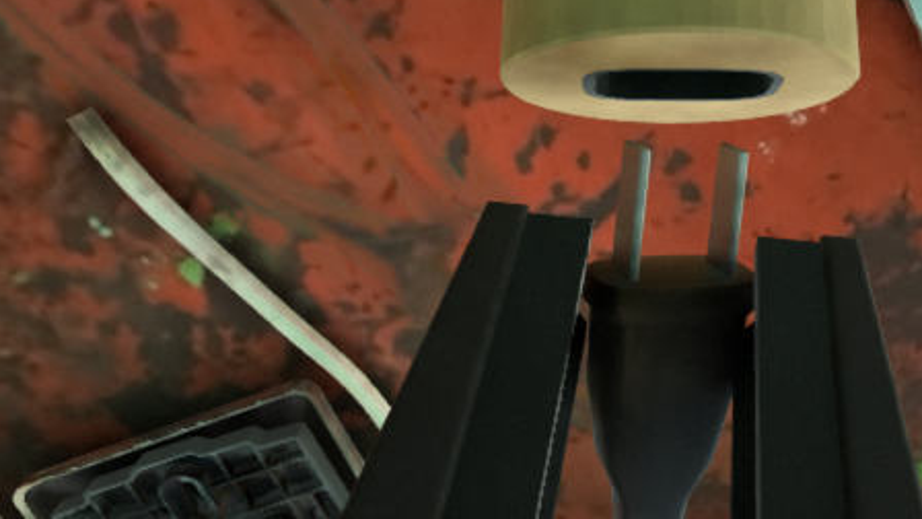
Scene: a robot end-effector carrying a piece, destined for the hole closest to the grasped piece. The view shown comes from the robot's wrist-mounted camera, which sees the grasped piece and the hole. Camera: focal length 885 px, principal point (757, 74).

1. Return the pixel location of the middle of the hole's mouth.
(683, 86)
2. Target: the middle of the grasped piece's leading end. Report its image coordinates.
(687, 145)
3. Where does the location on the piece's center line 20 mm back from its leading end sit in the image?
(670, 300)
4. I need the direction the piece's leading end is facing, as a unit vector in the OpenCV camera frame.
[0.11, -0.99, -0.07]
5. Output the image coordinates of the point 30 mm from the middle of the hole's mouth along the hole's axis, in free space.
(685, 313)
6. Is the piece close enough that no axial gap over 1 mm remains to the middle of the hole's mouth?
No
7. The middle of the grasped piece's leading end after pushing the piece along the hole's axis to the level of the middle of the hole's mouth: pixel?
(686, 70)
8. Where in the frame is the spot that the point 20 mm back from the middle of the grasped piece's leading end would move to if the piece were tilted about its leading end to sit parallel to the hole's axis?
(688, 310)
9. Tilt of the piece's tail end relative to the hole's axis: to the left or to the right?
Left
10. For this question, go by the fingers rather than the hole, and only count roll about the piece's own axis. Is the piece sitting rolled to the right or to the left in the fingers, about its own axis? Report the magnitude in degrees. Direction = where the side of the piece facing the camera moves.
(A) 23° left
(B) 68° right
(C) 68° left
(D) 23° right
D
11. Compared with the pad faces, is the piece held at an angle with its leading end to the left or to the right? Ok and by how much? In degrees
1° left
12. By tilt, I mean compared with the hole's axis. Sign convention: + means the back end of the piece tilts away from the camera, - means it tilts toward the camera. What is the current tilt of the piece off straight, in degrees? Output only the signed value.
+20
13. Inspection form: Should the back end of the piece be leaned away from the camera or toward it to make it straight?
The back end should be leaned 20° toward the camera.
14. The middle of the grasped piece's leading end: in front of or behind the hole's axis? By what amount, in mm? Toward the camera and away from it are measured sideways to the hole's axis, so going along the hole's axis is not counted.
8.1 mm in front
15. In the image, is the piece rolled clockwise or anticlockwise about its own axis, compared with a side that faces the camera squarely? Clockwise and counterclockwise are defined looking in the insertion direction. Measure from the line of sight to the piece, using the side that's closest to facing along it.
Clockwise
